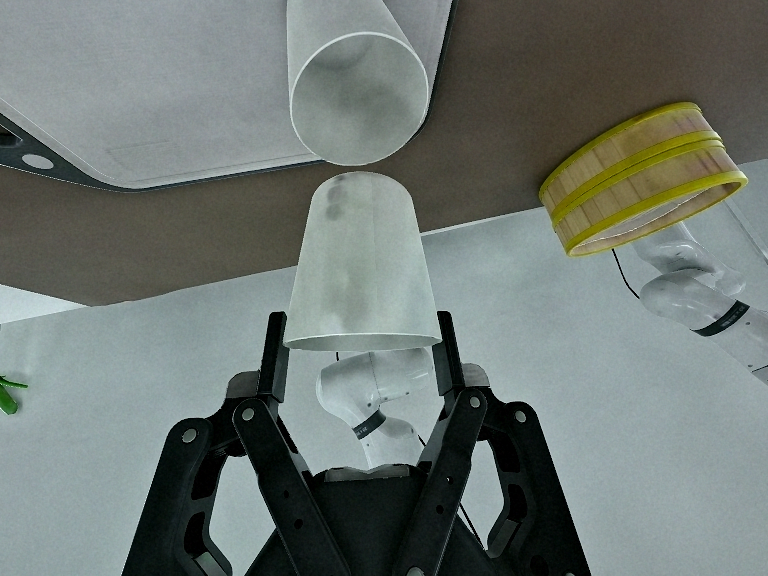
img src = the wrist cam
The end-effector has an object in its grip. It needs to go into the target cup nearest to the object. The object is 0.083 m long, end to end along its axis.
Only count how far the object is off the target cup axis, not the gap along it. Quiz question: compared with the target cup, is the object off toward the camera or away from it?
Away from it
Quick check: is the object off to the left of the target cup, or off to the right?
It's off to the left.
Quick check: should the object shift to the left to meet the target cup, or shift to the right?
It should shift to the right.
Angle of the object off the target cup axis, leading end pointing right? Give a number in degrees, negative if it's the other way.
12
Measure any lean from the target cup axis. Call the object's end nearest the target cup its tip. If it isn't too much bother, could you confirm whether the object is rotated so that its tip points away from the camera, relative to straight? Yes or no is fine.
Yes
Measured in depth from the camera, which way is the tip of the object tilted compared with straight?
Away from the camera
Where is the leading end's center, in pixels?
(362, 201)
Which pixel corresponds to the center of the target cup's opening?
(361, 114)
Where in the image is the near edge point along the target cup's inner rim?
(344, 38)
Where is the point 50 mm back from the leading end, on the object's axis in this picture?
(363, 282)
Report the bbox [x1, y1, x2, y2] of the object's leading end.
[315, 169, 408, 225]
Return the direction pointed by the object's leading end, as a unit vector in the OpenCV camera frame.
[-0.03, -0.95, 0.30]
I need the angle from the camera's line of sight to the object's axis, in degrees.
55°
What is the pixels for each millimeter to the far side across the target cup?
1.6
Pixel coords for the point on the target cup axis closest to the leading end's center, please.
(379, 172)
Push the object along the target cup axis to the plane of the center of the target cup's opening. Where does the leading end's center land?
(348, 148)
